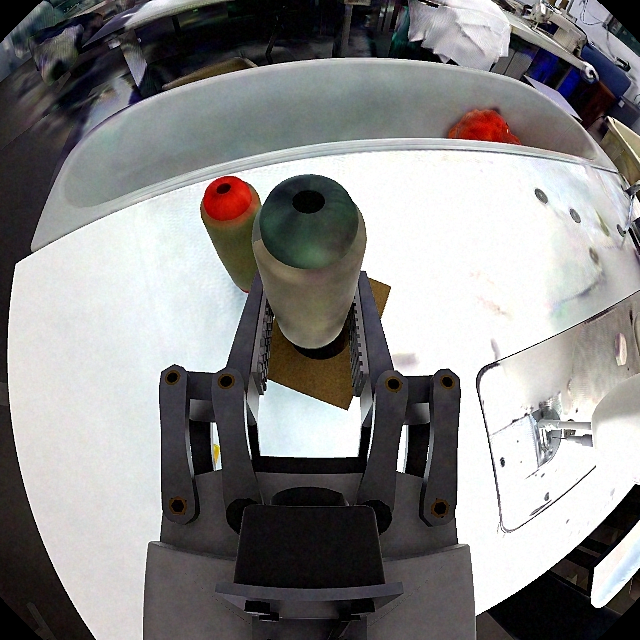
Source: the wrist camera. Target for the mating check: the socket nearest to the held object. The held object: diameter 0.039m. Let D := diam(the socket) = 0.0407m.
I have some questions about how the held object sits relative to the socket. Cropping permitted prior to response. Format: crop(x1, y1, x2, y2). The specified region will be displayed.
crop(200, 160, 470, 430)
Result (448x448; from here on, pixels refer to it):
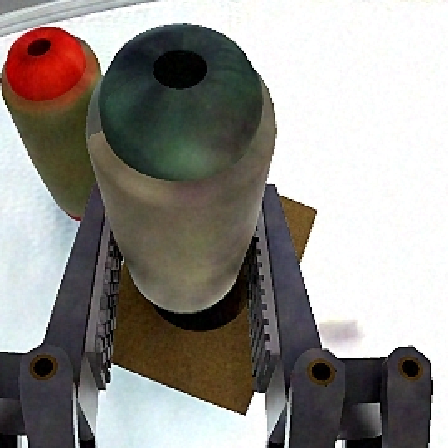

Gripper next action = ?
Shift the held object 5.5 mm right and 3.8 mm down in the image. Then guide it straight in.
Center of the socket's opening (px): (199,277)
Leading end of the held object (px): (184,263)
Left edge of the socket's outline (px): (144,276)
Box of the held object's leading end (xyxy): [133, 215, 235, 313]
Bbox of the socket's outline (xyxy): [145, 226, 252, 331]
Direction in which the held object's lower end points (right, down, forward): [-0.02, 0.24, 0.97]

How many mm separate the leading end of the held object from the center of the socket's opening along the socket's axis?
Unclear when looking along the axis: roughly 0 to 11 mm. A side view would help.
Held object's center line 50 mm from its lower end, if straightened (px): (188,215)
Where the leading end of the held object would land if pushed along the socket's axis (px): (184,267)
